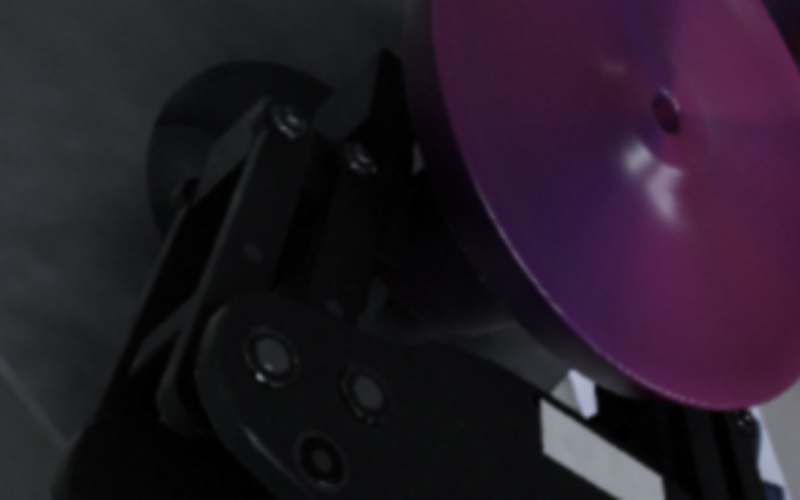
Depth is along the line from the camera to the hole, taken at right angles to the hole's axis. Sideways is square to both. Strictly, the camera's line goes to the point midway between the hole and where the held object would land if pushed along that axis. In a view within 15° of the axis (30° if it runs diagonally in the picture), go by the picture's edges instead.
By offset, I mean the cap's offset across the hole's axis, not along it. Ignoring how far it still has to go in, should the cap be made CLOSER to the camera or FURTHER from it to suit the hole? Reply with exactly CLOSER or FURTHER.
CLOSER
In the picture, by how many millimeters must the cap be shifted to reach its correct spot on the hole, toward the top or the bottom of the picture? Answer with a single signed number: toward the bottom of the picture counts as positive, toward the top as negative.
-16.7 mm
